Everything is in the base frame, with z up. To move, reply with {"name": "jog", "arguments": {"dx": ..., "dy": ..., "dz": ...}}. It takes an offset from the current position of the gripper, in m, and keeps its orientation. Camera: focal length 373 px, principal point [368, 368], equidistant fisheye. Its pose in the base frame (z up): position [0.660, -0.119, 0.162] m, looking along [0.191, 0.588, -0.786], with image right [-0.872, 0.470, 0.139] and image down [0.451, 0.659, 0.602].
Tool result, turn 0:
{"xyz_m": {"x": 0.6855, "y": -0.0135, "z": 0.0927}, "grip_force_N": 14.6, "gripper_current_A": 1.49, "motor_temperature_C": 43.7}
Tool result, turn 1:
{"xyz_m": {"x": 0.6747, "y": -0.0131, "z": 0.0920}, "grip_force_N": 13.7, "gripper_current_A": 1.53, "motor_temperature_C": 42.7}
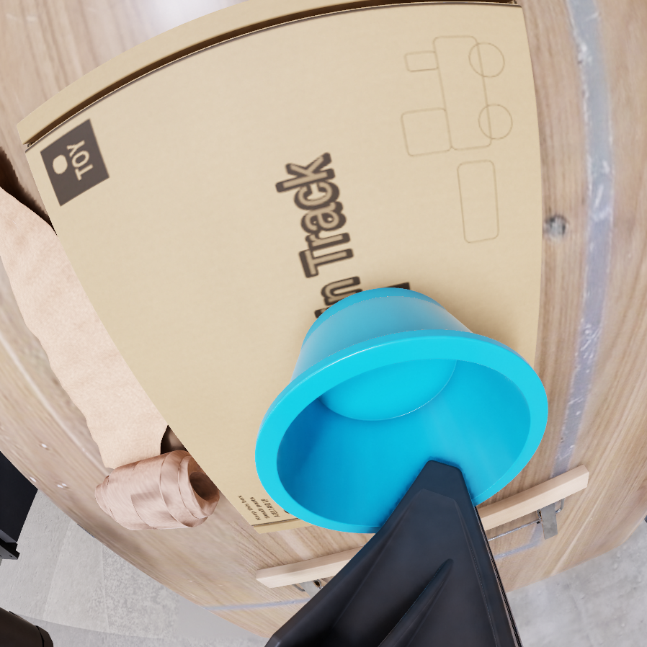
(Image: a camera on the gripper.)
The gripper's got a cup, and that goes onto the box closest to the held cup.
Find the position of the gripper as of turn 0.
{"x": 0.6855, "y": -0.0135, "z": 0.0927}
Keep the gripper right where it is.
{"name": "jog", "arguments": {"dx": 0.0000, "dy": 0.0000, "dz": 0.0000}}
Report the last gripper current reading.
1.53 A
